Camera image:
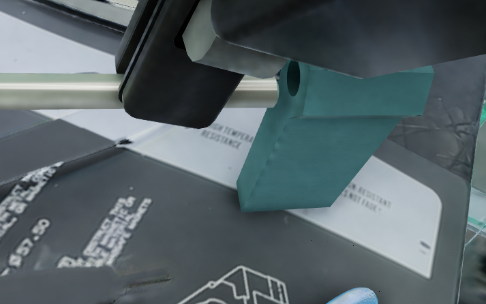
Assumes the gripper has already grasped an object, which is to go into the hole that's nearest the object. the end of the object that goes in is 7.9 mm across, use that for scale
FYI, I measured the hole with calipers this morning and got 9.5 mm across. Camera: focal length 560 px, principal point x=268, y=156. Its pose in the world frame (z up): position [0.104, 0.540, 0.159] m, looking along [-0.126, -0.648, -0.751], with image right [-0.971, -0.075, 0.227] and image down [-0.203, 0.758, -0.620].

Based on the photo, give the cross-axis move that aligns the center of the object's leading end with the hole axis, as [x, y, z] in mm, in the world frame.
[0.9, -3.1, 1.8]

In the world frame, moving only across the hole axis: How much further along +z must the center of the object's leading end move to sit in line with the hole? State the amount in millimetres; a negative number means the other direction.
+1.8

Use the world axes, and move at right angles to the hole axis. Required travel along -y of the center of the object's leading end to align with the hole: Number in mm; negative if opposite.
+3.1

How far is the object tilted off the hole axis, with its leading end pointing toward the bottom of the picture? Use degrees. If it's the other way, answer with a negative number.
-1

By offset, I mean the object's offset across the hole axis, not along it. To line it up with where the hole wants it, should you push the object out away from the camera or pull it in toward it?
Push out

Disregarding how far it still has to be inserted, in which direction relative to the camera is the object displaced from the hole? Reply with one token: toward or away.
toward

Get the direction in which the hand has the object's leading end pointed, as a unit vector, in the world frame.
[-0.96, -0.29, 0.01]

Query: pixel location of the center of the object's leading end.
x=275, y=91

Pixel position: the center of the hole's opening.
x=293, y=77

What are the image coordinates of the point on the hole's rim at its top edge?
x=293, y=58

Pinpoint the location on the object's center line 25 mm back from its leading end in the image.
x=173, y=91

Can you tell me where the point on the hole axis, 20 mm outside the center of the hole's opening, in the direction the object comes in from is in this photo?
x=215, y=76

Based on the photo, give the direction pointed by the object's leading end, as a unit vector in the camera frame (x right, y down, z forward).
[0.95, -0.03, 0.30]

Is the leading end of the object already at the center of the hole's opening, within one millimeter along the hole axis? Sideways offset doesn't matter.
No

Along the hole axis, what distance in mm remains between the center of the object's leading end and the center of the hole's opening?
5.1 mm

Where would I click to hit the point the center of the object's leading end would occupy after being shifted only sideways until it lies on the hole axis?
x=273, y=77

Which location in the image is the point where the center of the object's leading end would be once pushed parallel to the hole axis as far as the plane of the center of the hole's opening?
x=294, y=91

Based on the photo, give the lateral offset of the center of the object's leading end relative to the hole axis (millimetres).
3.7
